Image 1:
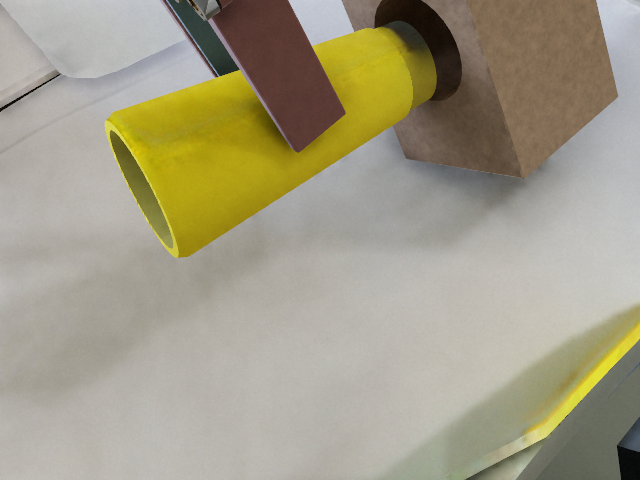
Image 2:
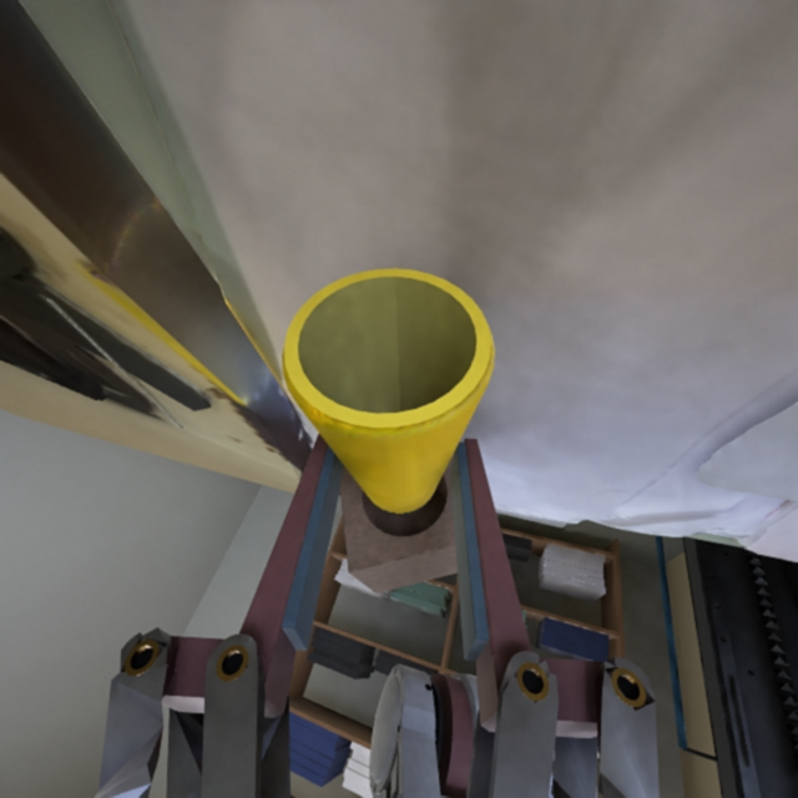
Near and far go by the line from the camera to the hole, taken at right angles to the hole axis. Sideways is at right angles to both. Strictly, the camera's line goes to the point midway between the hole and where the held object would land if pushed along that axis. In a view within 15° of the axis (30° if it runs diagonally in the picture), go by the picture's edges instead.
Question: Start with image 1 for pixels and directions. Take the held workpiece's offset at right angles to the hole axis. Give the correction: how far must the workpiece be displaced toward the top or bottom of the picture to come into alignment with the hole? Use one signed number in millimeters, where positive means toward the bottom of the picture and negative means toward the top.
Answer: -2 mm
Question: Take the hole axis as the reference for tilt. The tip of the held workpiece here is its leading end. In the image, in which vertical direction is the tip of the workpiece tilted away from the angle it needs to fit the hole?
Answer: Down
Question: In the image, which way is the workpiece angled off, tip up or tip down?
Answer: Tip down
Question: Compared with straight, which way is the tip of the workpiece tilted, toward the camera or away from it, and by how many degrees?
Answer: Toward the camera, 3°
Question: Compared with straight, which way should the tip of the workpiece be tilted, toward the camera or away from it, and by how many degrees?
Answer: Away from the camera, 3°
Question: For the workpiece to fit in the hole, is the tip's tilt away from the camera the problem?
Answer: No
